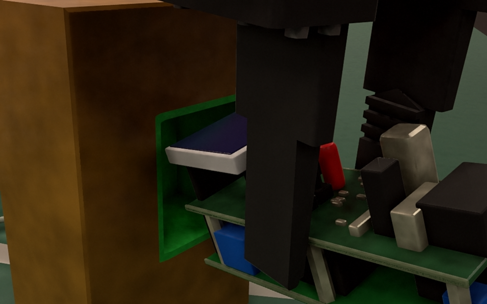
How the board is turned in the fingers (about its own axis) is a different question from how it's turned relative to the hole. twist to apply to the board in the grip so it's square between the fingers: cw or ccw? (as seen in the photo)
cw
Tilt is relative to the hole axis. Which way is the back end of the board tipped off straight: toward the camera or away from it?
The back end is tipped toward the camera.
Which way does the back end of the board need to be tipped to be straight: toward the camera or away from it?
The back end needs to be tipped away from the camera.
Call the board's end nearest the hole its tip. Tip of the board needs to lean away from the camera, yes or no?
No
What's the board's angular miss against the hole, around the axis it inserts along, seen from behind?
13 degrees counterclockwise
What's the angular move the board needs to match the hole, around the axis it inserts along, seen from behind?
13 degrees clockwise
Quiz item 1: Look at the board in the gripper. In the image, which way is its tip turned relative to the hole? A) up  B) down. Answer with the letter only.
B
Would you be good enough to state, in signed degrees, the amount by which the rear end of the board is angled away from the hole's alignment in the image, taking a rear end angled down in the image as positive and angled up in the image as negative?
-5°
